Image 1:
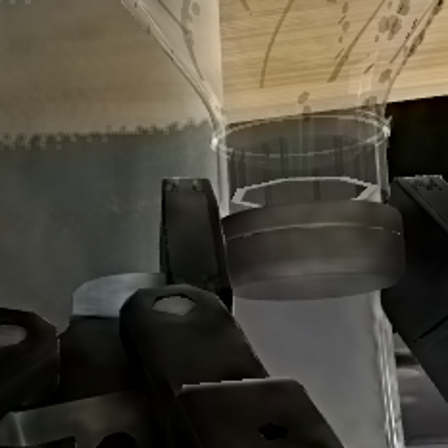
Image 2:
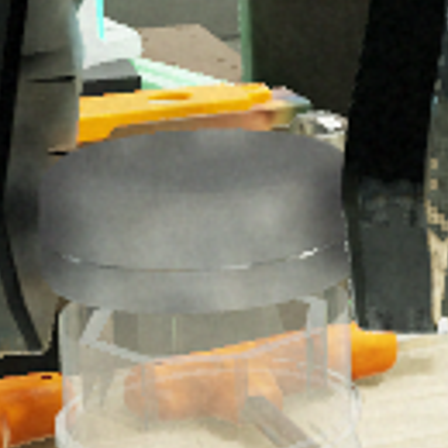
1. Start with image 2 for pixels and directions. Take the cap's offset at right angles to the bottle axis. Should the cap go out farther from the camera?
No

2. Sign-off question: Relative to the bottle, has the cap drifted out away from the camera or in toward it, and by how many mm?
Out away from the camera, 1.5 mm
